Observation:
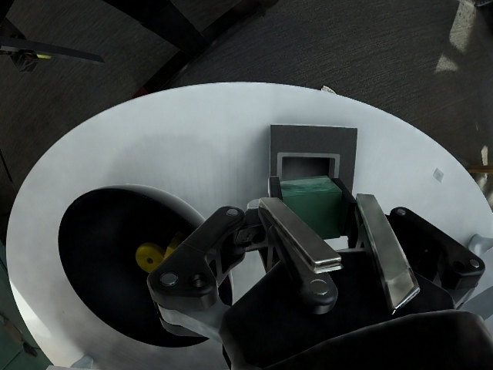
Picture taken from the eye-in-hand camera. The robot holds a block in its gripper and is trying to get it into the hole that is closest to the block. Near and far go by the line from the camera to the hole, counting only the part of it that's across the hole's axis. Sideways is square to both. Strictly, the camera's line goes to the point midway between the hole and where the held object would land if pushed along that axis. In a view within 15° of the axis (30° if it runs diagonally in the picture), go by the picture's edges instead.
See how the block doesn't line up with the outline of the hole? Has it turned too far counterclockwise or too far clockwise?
counterclockwise
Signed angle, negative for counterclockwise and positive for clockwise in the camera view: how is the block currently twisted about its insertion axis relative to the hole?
-5.4°
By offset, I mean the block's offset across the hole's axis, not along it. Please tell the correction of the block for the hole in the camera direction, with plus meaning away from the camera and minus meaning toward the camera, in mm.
-2.7 mm
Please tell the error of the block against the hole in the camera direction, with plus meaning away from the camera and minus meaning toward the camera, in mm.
+2.7 mm
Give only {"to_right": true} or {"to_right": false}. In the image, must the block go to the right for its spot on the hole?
{"to_right": true}
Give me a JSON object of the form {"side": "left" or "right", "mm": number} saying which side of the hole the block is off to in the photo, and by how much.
{"side": "left", "mm": 10.1}
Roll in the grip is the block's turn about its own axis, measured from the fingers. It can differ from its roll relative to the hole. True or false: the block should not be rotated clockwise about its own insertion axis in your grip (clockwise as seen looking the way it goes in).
False
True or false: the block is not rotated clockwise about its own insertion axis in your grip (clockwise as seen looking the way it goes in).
True
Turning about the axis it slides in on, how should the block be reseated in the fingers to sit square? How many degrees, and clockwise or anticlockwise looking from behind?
6.1 degrees clockwise
